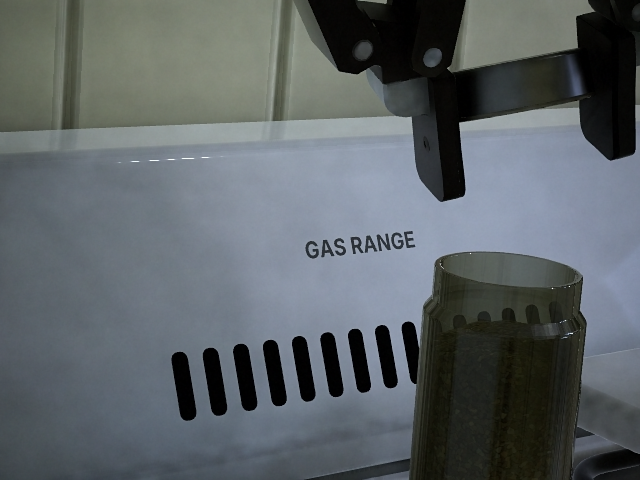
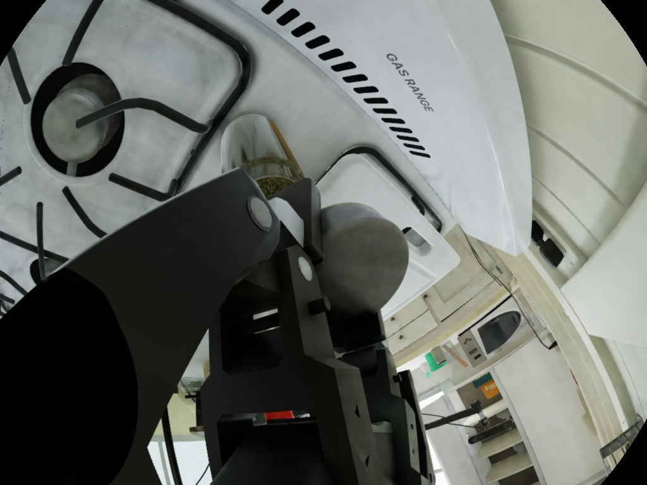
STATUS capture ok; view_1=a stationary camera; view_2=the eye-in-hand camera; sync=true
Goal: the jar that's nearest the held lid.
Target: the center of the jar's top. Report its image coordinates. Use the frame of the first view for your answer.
[508, 268]

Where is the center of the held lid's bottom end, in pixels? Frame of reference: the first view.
[514, 110]

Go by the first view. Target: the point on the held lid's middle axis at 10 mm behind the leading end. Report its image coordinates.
[507, 74]

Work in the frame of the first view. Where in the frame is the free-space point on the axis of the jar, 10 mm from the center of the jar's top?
[512, 233]

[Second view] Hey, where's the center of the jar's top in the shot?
[270, 211]

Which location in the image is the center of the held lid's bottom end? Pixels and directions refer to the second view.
[338, 261]

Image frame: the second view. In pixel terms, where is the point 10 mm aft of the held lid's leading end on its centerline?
[351, 276]

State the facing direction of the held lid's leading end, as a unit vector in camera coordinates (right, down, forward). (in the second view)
[-0.40, -0.46, 0.79]

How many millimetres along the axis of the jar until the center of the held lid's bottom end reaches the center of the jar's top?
40.8 mm

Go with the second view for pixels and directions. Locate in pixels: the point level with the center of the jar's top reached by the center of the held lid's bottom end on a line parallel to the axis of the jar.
[306, 196]

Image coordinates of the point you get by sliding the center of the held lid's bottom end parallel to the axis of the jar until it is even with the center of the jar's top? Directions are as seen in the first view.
[500, 253]

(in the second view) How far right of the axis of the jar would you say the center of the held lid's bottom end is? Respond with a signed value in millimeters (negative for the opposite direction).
18.4

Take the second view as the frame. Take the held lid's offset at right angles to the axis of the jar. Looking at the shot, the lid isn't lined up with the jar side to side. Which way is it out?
Right

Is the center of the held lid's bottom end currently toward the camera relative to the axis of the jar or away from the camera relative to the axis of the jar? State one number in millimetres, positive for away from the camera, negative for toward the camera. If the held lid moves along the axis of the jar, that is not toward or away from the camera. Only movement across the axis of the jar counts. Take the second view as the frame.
-0.1

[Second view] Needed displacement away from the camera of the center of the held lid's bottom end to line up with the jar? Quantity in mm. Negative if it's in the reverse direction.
0.1

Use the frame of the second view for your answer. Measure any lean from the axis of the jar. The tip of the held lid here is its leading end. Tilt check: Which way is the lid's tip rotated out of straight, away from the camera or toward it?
The tip is rotated 14.8° away from the camera.

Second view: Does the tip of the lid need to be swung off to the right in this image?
Yes.

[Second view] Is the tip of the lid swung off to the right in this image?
No.

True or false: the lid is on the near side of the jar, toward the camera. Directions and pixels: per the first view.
False

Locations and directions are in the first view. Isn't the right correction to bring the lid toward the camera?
Yes
